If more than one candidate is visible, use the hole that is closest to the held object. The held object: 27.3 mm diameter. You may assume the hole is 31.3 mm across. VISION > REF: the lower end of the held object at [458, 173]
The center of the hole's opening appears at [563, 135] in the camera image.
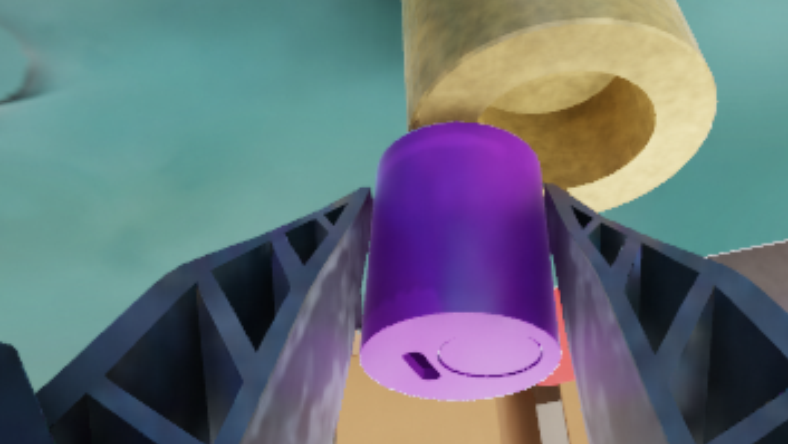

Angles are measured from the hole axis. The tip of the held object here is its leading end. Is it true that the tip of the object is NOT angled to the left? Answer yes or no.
yes
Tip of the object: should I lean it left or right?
Left.
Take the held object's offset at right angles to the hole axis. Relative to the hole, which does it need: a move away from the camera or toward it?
toward
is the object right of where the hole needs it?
no
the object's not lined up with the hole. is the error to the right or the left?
to the left
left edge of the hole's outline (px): [471, 151]
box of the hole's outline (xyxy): [471, 70, 655, 190]
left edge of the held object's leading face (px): [378, 181]
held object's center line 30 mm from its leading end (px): [460, 360]
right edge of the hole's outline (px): [656, 119]
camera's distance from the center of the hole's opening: 12.7 cm
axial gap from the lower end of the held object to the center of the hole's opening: 0.28 cm
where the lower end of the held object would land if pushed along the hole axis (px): [457, 159]
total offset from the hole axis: 1.85 cm
